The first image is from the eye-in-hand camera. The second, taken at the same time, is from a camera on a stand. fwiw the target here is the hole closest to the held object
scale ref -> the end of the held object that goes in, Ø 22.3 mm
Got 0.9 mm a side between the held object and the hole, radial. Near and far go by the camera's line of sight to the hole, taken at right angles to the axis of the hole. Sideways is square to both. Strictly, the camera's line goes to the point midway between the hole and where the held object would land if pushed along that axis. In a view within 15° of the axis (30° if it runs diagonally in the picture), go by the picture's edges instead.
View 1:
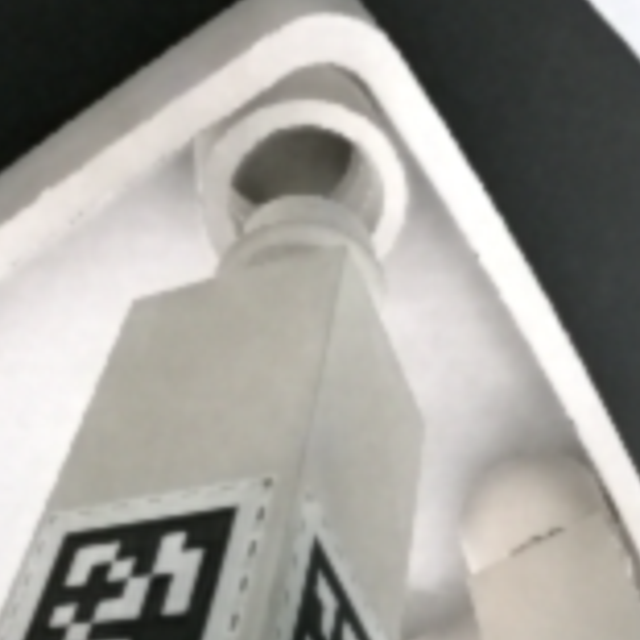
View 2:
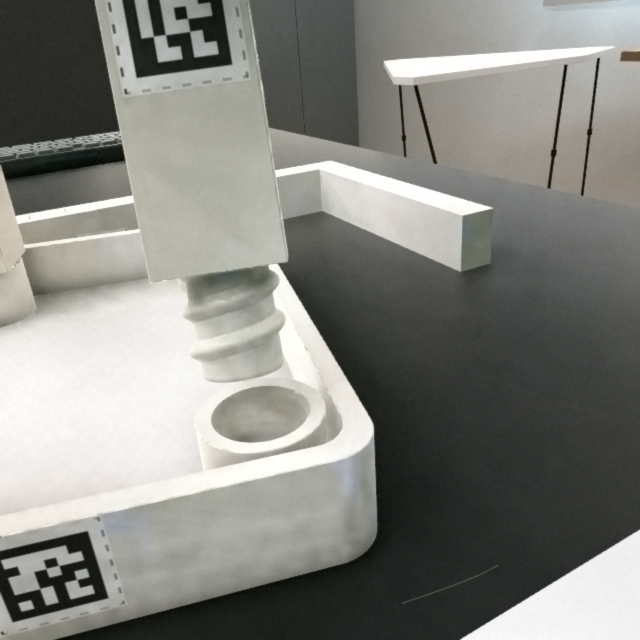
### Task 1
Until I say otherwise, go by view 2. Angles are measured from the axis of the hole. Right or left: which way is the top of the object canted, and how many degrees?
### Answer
Left, 2 degrees

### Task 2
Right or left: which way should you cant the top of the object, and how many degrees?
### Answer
Right, 2 degrees

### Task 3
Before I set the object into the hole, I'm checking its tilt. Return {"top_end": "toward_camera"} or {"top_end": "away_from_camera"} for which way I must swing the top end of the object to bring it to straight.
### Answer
{"top_end": "toward_camera"}

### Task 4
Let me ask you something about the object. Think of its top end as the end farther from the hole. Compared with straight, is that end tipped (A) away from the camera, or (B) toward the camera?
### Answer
A

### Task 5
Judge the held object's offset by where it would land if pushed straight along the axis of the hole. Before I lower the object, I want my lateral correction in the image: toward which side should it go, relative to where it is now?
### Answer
The right.

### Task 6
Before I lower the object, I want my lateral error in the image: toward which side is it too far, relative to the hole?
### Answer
The left.

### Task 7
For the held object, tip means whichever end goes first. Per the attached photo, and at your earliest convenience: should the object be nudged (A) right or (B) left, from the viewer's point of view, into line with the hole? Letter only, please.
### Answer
A

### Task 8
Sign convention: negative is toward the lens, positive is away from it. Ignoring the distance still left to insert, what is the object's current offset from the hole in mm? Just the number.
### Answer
2

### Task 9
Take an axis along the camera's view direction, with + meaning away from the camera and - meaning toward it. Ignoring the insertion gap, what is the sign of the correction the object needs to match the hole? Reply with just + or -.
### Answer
-
